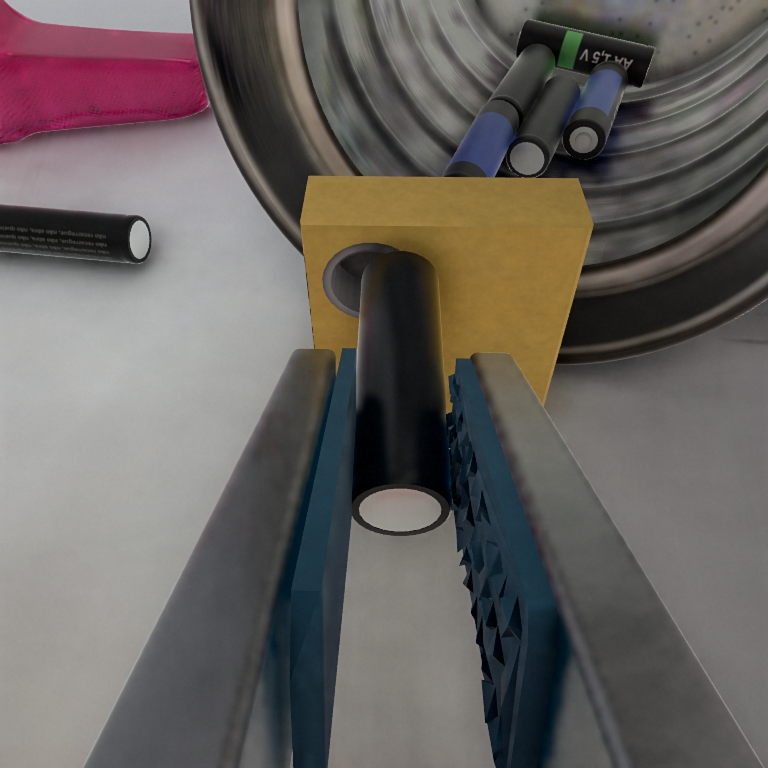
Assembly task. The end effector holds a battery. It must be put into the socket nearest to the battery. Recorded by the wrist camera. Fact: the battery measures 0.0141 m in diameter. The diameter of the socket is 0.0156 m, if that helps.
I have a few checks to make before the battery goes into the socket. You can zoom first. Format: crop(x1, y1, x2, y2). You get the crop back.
crop(120, 180, 550, 610)
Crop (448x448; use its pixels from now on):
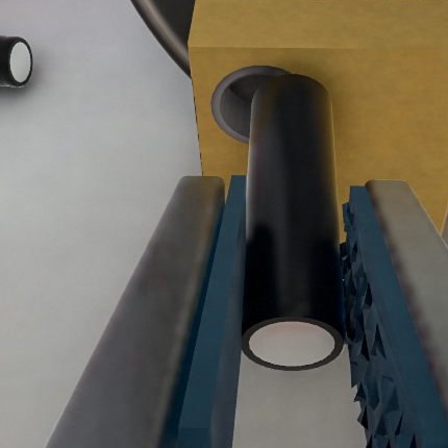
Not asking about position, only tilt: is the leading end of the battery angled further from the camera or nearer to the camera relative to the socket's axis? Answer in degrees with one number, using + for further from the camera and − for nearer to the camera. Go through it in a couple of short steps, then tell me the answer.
Leading end at (291, 99)
50 mm back along its center line: (291, 342)
If it were straight, that would be at (290, 342)
The difference has a component of 0.6 px further from the camera
At about 4.1 px/mm, that's 0.6 / 4.1 = 0.1 mm
Its back end leans asin(0.1 / 50) = 0° that way
Answer: 0
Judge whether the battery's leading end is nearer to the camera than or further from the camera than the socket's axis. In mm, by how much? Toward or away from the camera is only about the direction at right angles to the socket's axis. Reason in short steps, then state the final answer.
Leading end at (291, 99), socket at (262, 107)
Gap along the axis ≈ 1.0 mm
Pushed straight in, it lands at (291, 96)
Its miss has a component of 12.5 px nearer to the camera
Scale that way ≈ 4.36 px/mm
Offset = 12.5 / 4.36 = 2.9 mm
Answer: 2.9 mm nearer
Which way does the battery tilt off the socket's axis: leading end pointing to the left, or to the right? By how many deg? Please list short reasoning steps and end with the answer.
Leading end at (291, 99)
50 mm back along its center line: (291, 342)
If it were straight, that would be at (290, 342)
The difference has a component of 1.5 px to the right
At about 7.69 px/mm, that's 1.5 / 7.69 = 0.2 mm
Its back end leans asin(0.2 / 50) = 0° that way
Answer: 0°
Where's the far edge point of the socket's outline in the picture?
(261, 140)
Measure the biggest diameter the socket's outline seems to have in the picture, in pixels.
86
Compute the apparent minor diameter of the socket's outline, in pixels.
67
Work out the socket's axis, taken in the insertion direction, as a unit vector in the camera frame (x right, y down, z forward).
[0.02, -0.74, 0.67]
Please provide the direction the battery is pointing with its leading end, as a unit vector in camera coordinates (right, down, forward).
[0.02, -0.74, 0.67]
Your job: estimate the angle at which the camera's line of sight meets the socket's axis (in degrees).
39
